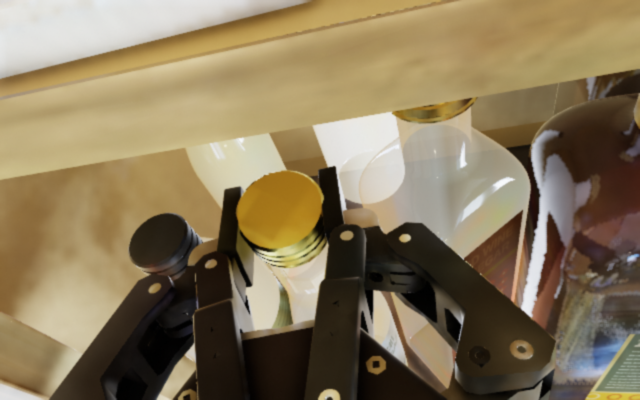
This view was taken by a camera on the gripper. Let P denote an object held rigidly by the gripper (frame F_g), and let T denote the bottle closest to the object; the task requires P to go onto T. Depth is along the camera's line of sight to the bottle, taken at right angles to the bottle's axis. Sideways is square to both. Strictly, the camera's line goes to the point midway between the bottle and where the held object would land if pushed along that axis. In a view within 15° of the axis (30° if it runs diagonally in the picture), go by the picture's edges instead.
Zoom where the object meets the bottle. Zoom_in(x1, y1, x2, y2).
zoom_in(220, 160, 380, 320)
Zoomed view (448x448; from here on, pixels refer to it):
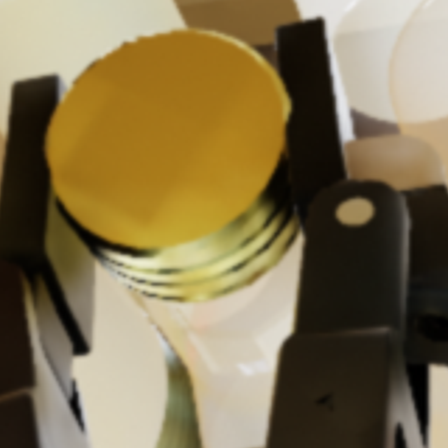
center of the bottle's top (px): [236, 258]
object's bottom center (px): [196, 190]
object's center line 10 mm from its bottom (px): [179, 160]
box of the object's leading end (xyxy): [81, 86, 312, 303]
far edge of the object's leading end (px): [147, 103]
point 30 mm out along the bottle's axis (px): [176, 151]
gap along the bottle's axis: 22.6 mm
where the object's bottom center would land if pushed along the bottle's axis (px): [239, 268]
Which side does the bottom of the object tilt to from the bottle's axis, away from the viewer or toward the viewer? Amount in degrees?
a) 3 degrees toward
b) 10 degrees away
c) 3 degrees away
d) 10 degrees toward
b
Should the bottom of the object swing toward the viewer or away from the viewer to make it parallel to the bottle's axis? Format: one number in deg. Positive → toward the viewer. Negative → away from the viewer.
10
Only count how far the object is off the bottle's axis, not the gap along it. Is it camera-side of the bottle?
Yes.
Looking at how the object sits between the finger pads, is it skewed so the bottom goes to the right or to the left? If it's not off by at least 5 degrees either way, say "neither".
neither
